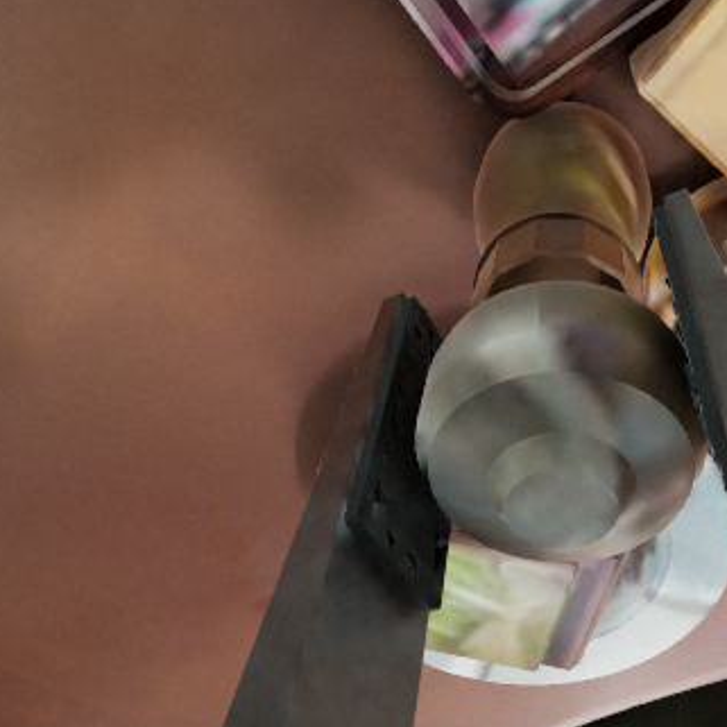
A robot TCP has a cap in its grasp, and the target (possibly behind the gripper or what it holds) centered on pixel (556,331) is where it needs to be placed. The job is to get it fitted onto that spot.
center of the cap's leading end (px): (561, 389)
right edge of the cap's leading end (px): (689, 393)
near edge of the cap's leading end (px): (566, 277)
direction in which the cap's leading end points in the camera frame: [0.00, -0.62, 0.79]

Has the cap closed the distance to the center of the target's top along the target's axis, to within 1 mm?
no
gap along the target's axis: 34.8 mm
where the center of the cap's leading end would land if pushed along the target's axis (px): (564, 295)

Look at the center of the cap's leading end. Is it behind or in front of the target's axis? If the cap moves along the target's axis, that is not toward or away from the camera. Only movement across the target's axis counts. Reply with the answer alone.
in front

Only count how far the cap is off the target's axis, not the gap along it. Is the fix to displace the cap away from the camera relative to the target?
Yes

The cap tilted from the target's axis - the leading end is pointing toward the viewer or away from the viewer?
toward

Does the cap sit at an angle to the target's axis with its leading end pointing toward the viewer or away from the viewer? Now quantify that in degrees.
5.7° toward
